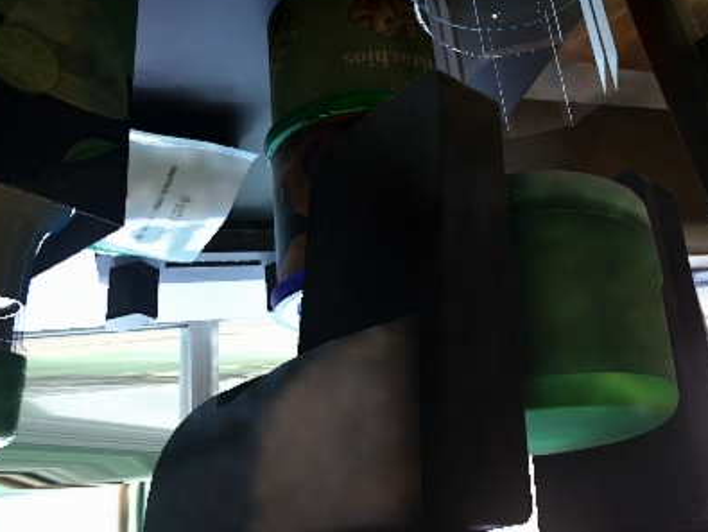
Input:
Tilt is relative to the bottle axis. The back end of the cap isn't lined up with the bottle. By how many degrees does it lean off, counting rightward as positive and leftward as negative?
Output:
-4.3°
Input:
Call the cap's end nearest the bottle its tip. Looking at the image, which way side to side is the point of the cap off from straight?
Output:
Right
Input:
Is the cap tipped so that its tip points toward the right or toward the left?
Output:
Its tip points toward the right.
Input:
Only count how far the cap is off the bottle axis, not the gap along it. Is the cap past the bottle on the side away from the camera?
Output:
Yes
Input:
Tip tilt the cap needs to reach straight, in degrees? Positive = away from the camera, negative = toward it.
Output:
-6.5°
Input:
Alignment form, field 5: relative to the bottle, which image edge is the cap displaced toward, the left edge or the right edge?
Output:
Left edge
